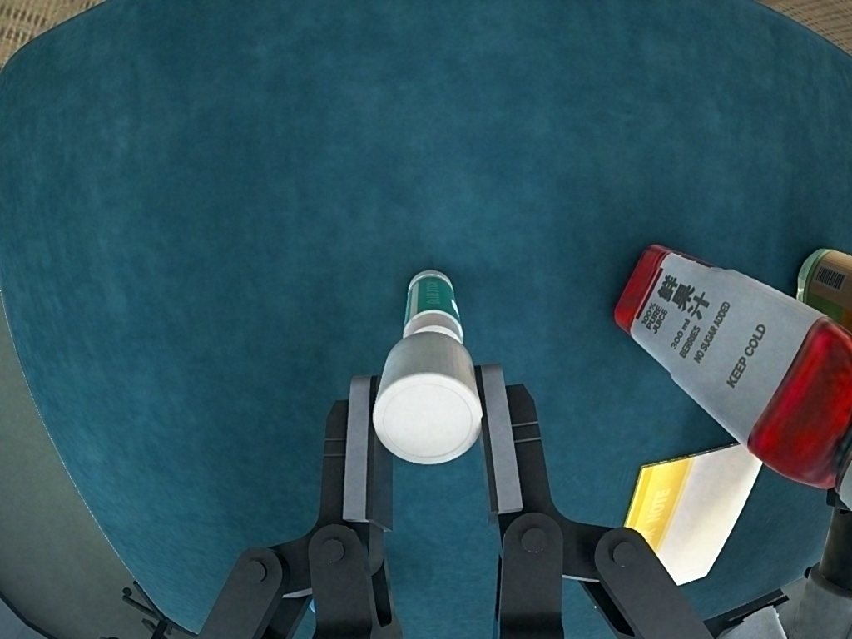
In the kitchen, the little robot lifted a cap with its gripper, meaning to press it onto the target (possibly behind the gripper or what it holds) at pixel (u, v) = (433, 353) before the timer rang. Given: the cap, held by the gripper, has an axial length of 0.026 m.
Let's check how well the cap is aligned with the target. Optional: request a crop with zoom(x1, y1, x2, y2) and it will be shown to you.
zoom(310, 220, 560, 470)
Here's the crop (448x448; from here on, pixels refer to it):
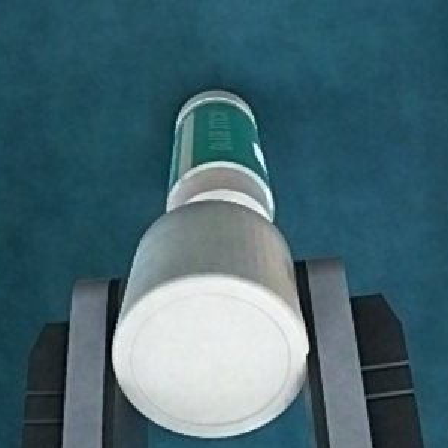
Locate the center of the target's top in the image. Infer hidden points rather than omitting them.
(221, 238)
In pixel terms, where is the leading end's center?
(213, 273)
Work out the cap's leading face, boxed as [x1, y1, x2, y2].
[133, 199, 292, 340]
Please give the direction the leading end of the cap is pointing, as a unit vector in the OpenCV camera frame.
[0.02, -0.32, 0.95]
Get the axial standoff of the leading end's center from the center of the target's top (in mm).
36.5 mm
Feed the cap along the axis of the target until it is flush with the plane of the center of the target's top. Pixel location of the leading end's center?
(212, 191)
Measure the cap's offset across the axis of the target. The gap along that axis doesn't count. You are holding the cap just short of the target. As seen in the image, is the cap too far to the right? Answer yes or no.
No
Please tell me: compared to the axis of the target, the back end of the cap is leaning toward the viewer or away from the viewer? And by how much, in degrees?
toward, 0.9°
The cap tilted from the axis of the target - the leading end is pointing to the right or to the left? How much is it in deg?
right, 1.1°
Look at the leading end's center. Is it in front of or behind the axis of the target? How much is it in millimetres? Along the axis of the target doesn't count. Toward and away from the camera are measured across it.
in front, 10.7 mm
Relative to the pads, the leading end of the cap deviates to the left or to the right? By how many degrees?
left, 1.0°
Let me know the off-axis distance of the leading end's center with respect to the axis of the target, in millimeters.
10.8 mm
